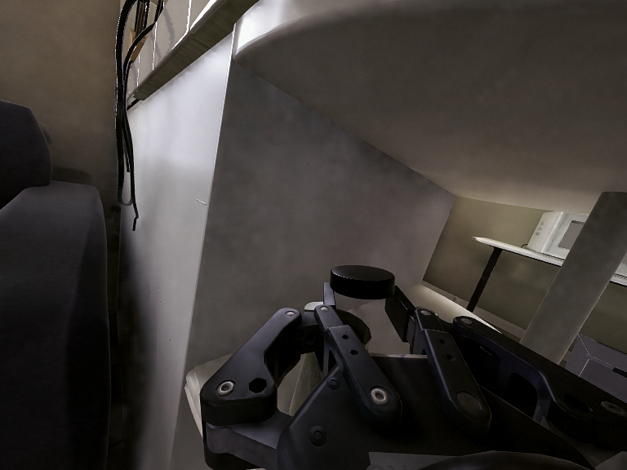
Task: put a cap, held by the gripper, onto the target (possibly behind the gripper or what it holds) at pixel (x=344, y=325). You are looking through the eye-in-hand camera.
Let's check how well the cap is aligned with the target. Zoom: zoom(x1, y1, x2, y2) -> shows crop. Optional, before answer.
zoom(290, 240, 430, 380)
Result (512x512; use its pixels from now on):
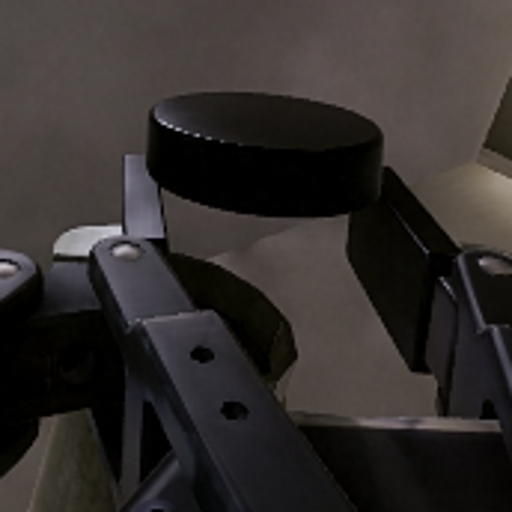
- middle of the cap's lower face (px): (259, 175)
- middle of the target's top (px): (199, 311)
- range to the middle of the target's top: 16.8 cm
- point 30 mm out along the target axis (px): (244, 175)
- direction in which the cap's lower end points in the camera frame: [-0.04, 1.00, 0.09]
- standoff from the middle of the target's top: 27.1 mm
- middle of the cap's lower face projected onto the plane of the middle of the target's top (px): (220, 292)
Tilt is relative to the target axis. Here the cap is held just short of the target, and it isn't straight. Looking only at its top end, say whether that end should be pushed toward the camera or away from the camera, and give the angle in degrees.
Toward the camera, 4°
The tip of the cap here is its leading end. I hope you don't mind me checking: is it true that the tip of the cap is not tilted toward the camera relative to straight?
No
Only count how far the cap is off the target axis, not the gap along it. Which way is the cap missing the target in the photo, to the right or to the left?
It's missing it to the right.
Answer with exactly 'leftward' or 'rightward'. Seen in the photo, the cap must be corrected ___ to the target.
leftward
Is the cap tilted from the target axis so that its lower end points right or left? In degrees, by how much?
14° right
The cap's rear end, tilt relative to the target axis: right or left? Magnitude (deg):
14° left
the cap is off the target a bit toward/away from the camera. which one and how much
away, 9.6 mm
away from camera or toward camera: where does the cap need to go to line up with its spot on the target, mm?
toward camera, 9.6 mm
